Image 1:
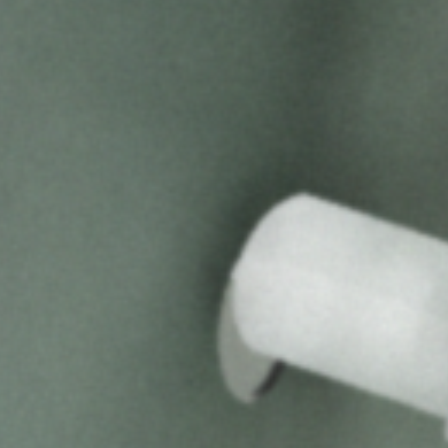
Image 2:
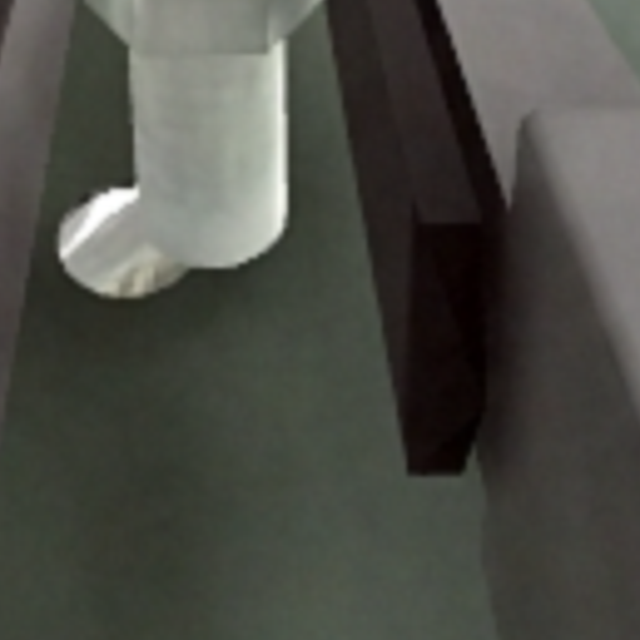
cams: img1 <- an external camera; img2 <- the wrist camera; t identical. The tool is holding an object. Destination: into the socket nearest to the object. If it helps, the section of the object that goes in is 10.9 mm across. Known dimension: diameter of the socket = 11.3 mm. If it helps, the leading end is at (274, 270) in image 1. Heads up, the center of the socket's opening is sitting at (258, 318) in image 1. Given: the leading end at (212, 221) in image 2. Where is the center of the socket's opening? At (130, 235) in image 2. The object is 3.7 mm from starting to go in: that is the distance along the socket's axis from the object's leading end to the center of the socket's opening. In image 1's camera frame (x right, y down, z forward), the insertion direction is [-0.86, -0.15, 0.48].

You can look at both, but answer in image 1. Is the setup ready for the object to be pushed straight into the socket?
Not yet. Swing the object's tail end 9° toward the top of the picture, pivoting on its leading end. Shift the object 3.3 mm toward the bottom of the picture and 5.9 mm to the far side. Then slide it straight in.
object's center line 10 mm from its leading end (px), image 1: (399, 314)
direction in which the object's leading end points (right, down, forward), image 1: [-0.81, -0.30, 0.50]
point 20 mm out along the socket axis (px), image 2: (114, 35)
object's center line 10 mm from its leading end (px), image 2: (208, 108)
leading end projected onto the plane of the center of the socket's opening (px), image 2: (213, 255)
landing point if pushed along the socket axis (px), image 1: (225, 262)
